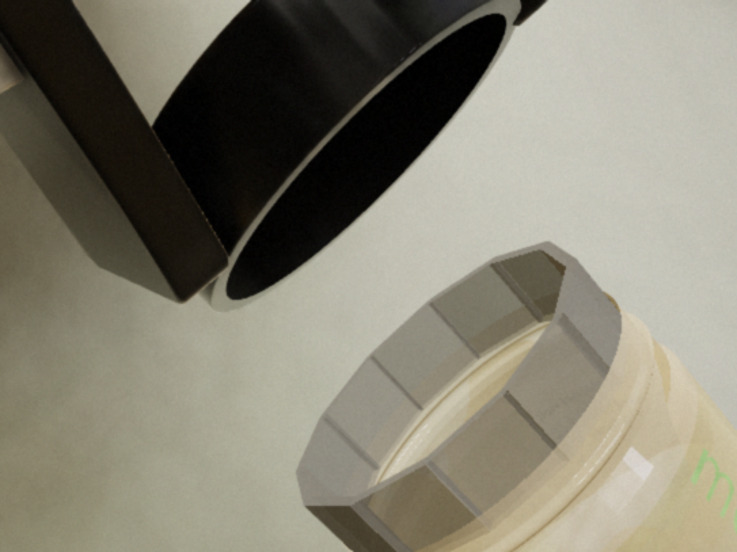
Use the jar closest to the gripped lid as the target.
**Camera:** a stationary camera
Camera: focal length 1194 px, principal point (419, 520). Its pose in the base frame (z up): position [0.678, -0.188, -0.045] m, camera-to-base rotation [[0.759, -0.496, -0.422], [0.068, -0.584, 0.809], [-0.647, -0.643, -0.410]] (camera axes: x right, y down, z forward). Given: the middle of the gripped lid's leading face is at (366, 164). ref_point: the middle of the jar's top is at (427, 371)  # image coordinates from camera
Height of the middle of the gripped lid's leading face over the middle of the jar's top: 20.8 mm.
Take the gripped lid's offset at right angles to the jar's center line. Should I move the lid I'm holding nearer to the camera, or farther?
I should move it nearer.
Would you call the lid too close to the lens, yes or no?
No
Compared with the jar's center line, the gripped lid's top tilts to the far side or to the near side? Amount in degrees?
far side, 21°
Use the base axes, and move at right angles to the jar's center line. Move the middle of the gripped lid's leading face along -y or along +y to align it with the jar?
-y
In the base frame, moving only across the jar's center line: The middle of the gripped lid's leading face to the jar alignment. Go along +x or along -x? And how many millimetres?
-x, 8 mm
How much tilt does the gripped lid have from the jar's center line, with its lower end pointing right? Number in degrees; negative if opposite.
+1
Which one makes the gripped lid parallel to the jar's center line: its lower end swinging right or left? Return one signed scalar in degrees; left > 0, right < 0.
+1
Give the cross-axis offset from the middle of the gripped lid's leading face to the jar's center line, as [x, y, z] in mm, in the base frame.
[-7.5, -10.7, 0.0]
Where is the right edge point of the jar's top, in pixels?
(564, 245)
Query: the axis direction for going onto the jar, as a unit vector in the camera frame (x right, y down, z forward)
[0.65, 0.64, 0.41]
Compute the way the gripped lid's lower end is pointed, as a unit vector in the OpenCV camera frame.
[0.69, 0.72, 0.05]
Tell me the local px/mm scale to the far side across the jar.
2.9
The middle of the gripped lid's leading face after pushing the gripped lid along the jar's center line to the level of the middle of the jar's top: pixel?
(480, 295)
